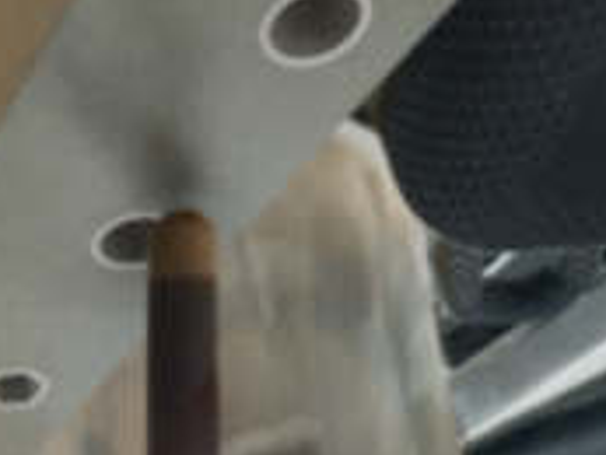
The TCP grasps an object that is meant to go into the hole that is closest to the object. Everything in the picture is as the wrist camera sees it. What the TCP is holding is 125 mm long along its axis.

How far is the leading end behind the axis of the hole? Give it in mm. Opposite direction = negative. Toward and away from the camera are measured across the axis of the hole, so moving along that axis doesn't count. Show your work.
Leading end at [182, 224], hole at [136, 241]
Gap along the axis ≈ 2.8 mm
Pushed straight in, it lands at [178, 204]
Its miss has a component of 26.4 px toward the viewer
Scale that way ≈ 5.74 px/mm
Offset = 26.4 / 5.74 = 4.6 mm
So: -4.6
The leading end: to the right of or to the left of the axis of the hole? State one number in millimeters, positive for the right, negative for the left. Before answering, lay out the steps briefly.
Leading end at [182, 224], hole at [136, 241]
Gap along the axis ≈ 2.8 mm
Pushed straight in, it lands at [178, 204]
Its miss has a component of 48.3 px to the right
Scale that way ≈ 8.55 px/mm
Offset = 48.3 / 8.55 = 5.6 mm
So: 5.6
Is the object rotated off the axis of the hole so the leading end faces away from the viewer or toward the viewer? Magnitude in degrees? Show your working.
If it were straight, the object would be seen about 52° from end-on
It's seen about 52° from end-on
Its tail end leans 52 - 52 = 0°
So: 0 degrees
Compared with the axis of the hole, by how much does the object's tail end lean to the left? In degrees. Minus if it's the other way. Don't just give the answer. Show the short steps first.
Leading end at [182, 224]
20 mm back along its center line: [182, 380]
If it were straight, that would be at [212, 376]
The difference has a component of 30.3 px to the left
At about 9.12 px/mm, that's 30.3 / 9.12 = 3.3 mm
Its tail end leans asin(3.3 / 20) = 9° that way, so its leading end points to the right
So: 9
